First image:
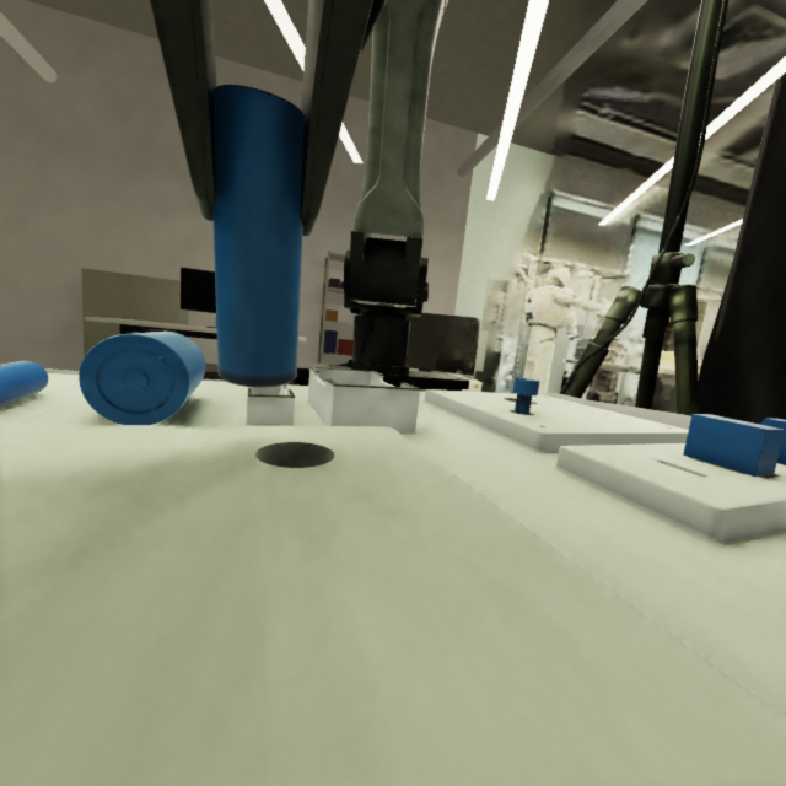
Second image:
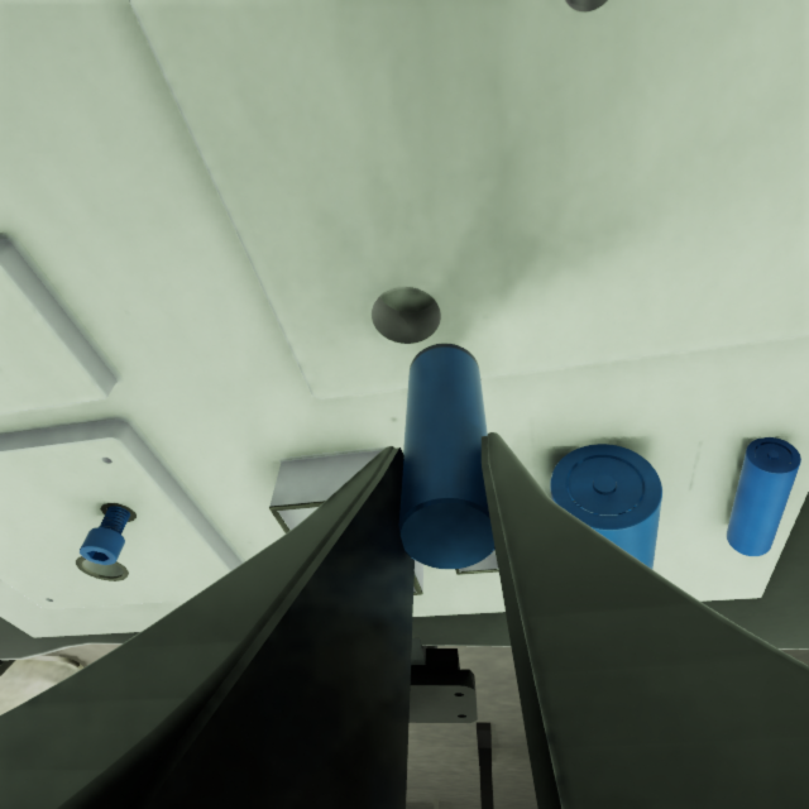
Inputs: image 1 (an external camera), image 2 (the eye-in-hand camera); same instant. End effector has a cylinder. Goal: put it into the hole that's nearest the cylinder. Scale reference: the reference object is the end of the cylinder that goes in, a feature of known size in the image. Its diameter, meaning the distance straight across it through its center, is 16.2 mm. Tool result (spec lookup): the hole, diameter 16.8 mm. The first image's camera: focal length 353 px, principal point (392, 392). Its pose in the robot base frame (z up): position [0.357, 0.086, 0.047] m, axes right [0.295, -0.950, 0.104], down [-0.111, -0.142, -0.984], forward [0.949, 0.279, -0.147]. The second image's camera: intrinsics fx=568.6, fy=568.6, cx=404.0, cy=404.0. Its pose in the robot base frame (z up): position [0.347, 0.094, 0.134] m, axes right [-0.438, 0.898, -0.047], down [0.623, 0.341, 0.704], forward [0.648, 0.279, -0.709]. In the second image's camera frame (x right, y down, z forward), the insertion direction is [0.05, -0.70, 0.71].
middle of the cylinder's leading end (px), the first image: (258, 376)
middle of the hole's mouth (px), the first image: (296, 453)
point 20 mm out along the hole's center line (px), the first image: (302, 363)
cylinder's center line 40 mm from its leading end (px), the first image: (261, 170)
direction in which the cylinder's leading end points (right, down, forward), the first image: [-0.13, 0.94, 0.32]
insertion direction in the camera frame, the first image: [-0.10, 0.98, 0.15]
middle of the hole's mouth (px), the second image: (406, 316)
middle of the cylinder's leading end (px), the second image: (444, 373)
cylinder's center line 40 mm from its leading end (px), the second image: (446, 494)
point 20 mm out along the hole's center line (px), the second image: (401, 370)
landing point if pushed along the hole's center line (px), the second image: (444, 330)
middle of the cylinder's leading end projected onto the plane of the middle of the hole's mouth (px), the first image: (255, 445)

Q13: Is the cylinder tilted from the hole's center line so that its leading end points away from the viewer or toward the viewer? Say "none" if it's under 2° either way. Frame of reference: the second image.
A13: away

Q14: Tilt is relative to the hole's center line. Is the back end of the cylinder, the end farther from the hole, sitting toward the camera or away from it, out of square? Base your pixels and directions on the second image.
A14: Toward the camera

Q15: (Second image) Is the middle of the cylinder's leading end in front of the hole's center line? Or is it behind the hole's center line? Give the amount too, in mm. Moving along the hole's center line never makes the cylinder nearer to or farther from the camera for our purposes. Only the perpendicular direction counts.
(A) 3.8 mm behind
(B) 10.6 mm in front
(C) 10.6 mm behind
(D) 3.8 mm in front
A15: A

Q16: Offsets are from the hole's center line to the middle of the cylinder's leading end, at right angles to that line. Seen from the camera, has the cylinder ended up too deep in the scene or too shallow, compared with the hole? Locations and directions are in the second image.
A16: Too deep

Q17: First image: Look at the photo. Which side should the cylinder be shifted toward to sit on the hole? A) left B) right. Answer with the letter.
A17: B

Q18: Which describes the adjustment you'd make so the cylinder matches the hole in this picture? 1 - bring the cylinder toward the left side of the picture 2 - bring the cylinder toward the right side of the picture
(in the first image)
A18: 2
